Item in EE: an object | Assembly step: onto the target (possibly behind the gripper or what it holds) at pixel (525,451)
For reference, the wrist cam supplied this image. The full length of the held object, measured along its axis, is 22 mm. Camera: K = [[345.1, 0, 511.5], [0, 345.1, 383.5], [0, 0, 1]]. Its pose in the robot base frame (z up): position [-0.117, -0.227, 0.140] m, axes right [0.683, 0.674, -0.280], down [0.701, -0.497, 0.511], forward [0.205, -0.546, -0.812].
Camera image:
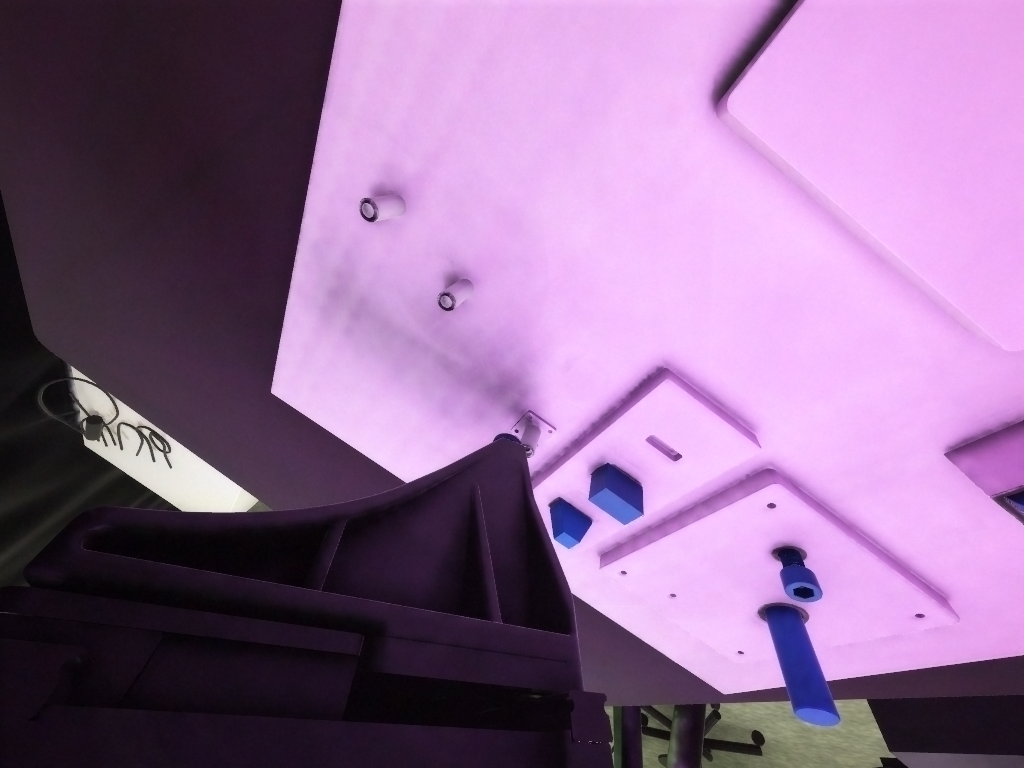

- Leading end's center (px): (508, 444)
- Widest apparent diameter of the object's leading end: 31 px
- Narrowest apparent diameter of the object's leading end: 23 px
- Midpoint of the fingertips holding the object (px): (502, 451)
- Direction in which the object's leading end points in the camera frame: [0.28, -0.49, 0.82]
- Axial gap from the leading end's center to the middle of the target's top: 2.2 mm
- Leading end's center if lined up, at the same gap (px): (524, 454)
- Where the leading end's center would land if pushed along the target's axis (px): (509, 441)
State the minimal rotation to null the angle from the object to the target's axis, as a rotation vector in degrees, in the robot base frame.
[1, 1, 0]
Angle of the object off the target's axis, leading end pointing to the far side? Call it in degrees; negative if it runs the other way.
1
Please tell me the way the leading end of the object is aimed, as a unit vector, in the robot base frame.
[0.02, -0.02, -1.00]
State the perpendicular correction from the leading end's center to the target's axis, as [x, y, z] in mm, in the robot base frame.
[8.4, 2.4, 0.0]
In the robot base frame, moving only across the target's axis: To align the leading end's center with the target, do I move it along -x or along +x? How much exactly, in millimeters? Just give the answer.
8.4 mm +x
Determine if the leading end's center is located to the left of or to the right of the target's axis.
Left
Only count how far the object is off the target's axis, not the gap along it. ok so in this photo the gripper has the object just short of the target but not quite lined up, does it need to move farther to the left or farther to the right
farther to the right
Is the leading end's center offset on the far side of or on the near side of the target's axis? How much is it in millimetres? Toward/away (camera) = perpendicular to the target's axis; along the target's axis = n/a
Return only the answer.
1.9 mm to the near side
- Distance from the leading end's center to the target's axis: 8.8 mm
